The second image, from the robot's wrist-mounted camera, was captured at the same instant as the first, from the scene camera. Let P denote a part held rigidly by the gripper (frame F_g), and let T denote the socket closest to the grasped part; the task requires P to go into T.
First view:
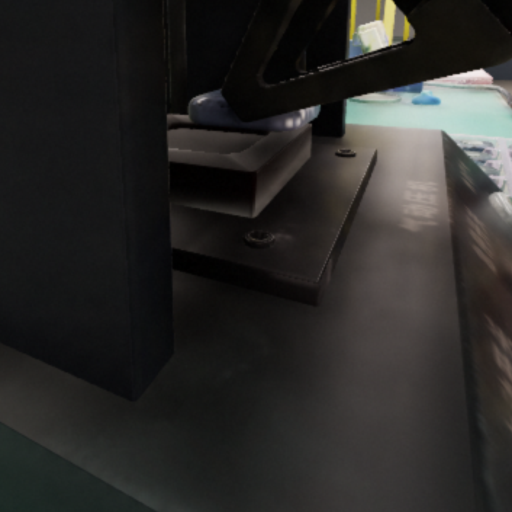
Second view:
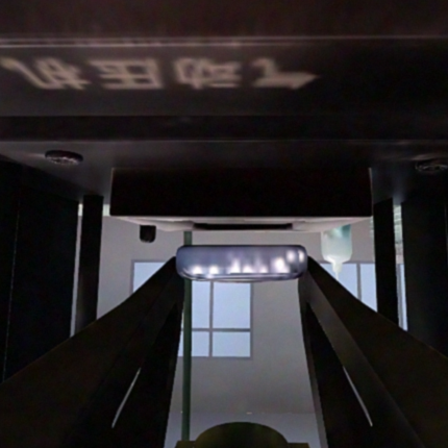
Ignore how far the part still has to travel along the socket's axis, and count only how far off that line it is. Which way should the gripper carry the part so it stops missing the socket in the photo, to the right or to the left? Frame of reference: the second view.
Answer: It should carry it to the right.

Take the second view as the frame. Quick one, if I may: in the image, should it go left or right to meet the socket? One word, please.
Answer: right

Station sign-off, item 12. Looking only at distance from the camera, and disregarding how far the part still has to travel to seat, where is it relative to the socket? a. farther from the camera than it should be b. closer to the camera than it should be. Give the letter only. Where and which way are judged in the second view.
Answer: b

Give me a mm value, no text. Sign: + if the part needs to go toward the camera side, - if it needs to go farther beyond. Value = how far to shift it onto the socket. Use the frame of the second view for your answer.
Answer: -24

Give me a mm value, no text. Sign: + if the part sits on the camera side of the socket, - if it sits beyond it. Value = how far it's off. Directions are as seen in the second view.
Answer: 24
